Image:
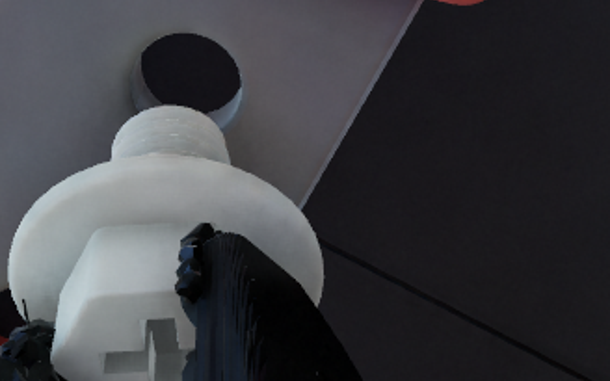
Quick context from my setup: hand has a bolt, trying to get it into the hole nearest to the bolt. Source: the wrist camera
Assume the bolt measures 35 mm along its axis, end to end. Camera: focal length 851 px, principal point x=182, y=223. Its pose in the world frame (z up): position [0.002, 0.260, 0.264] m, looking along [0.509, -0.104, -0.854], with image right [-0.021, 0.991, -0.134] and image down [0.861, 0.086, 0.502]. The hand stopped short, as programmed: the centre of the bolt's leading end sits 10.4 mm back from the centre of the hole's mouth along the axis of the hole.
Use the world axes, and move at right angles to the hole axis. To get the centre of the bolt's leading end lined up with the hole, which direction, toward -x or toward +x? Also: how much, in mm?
-x, 3.4 mm
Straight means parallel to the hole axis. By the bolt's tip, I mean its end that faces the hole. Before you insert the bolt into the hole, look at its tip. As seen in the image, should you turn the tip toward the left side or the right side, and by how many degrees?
The right side, 10 degrees
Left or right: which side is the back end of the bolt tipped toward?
Right
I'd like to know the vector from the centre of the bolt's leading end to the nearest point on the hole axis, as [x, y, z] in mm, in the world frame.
[-3.4, 0.4, 0.0]
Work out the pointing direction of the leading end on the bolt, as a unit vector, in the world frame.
[-0.21, -0.12, -0.97]
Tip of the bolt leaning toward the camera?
Yes
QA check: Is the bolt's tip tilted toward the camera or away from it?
The tip is tilted 10° toward the camera.
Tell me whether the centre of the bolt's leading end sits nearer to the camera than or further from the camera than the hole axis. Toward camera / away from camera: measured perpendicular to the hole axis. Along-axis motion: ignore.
Further
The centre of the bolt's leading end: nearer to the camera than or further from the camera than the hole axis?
Further
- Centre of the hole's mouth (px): x=185, y=88
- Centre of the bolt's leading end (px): x=171, y=142
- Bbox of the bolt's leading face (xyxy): [119, 99, 223, 182]
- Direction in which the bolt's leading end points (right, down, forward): [0.01, -0.68, 0.73]
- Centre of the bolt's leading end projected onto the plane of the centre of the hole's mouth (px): x=182, y=111
